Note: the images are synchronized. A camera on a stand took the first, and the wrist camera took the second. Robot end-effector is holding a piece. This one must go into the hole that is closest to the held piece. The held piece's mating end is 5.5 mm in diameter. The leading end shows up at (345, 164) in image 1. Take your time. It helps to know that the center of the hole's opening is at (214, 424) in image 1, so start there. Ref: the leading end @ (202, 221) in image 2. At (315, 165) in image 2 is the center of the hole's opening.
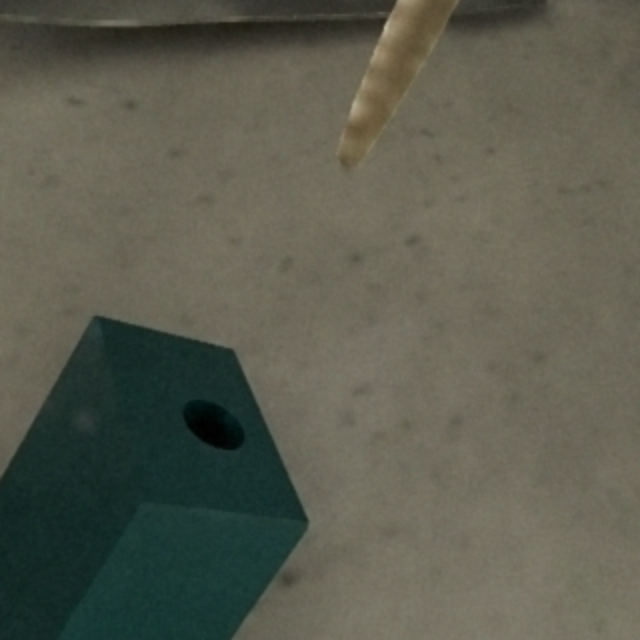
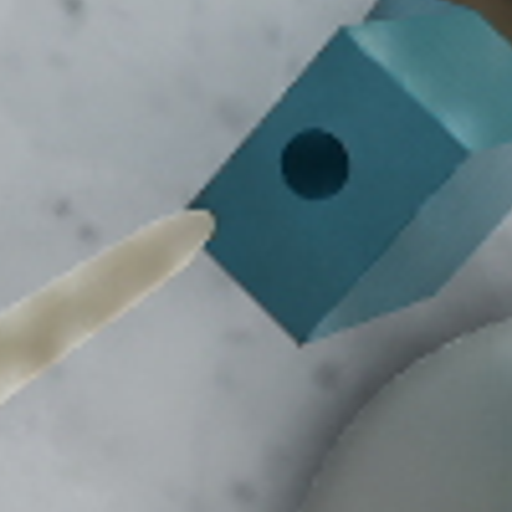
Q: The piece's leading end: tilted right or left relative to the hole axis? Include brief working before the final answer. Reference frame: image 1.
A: Leading end at (345, 164)
10 mm back along its center line: (386, 82)
If it were straight, that would be at (395, 83)
The difference has a component of 8.2 px left
At about 9.87 px/mm, that's 8.2 / 9.87 = 0.8 mm
Its rear end leans asin(0.8 / 10) = 5° that way, so its leading end points right
Answer: right

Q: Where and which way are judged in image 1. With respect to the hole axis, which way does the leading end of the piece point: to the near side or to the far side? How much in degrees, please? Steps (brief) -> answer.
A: Leading end at (345, 164)
10 mm back along its center line: (386, 82)
If it were straight, that would be at (395, 83)
The difference has a component of 1.9 px to the near side
At about 1.26 px/mm, that's 1.9 / 1.26 = 1.5 mm
Its rear end leans asin(1.5 / 10) = 9° that way, so its leading end points to the far side
Answer: far side, 9 degrees
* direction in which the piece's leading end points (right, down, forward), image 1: [-0.42, 0.83, 0.38]
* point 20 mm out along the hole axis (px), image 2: (247, 180)
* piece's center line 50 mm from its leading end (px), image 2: (69, 310)
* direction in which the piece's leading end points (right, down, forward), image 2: [0.27, -0.14, 0.95]
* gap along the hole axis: 33.9 mm
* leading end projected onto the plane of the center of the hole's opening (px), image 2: (322, 191)
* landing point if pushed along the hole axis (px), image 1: (191, 410)

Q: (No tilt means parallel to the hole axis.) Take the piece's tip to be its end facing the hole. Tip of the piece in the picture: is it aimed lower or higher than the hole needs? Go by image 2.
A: higher
